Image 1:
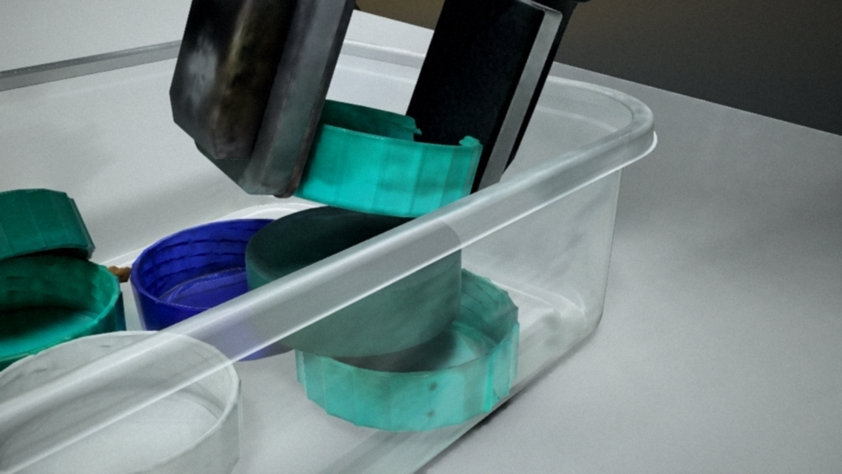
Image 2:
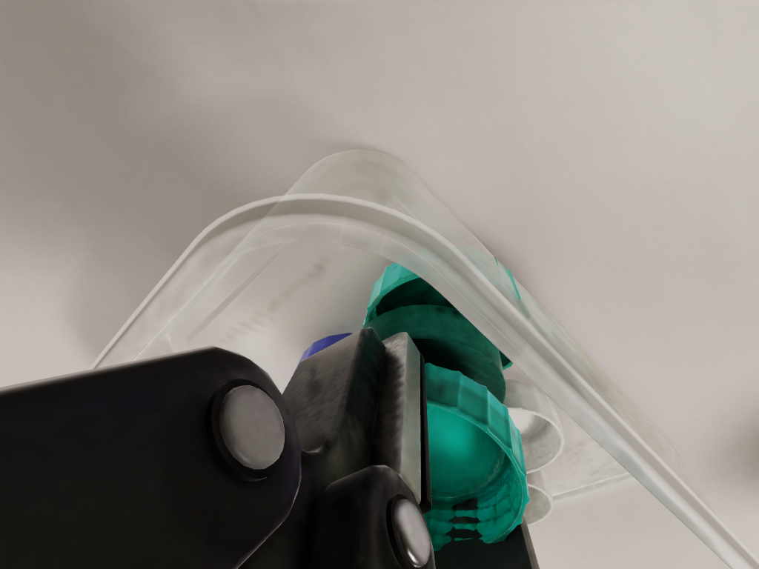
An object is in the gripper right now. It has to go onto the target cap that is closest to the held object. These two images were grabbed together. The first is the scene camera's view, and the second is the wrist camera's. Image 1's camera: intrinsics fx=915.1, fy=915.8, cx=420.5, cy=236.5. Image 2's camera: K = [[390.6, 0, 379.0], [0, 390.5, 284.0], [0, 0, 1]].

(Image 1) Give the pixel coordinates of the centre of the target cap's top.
[353, 244]
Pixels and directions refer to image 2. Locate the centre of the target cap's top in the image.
[424, 394]
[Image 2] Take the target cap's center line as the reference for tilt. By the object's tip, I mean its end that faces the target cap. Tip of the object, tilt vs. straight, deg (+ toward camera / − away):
-14°
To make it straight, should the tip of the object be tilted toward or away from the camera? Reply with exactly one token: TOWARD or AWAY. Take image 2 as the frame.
TOWARD
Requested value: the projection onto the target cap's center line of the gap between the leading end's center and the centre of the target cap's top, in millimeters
10.7
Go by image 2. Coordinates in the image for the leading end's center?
[425, 436]
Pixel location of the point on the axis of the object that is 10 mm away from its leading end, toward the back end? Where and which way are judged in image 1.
[361, 129]
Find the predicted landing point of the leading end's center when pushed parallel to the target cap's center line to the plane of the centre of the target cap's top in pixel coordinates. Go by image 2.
[424, 395]
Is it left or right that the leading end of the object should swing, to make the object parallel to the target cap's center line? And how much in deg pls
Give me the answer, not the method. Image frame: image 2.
9 deg left
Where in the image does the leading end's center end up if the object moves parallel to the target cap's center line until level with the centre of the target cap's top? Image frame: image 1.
[351, 244]
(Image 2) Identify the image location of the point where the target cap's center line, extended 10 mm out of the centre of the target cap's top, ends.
[425, 432]
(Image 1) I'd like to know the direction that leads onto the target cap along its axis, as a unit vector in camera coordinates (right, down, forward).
[0.00, 0.91, 0.41]
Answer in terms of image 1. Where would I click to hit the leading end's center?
[349, 187]
